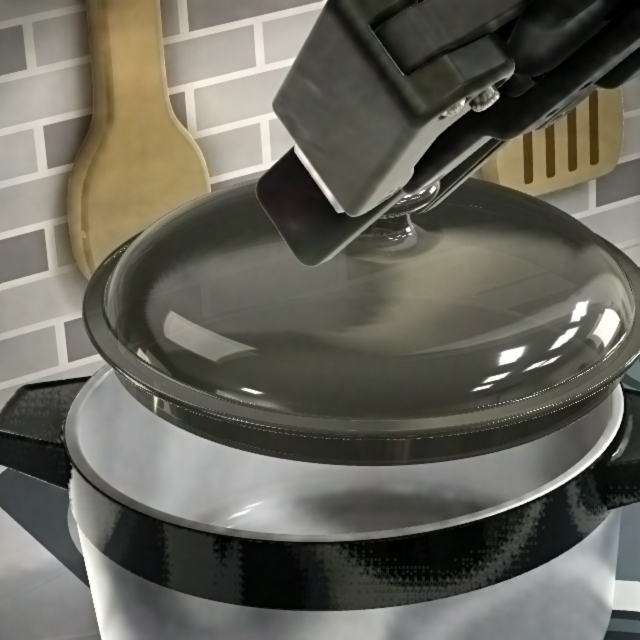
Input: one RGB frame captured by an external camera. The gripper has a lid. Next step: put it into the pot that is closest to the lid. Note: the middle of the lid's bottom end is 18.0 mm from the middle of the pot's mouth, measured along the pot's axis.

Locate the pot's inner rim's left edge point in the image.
(77, 418)
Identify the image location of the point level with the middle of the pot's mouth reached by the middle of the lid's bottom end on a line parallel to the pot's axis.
(372, 413)
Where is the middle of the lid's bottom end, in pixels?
(368, 338)
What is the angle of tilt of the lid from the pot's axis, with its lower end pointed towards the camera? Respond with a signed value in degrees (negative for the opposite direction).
-3
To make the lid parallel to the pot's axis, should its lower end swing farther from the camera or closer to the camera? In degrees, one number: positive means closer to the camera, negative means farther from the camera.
+3
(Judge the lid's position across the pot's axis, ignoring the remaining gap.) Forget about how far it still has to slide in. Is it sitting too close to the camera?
Yes
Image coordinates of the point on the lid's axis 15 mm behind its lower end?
(368, 276)
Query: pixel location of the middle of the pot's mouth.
(343, 403)
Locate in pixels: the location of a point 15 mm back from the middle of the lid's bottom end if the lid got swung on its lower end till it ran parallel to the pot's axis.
(364, 275)
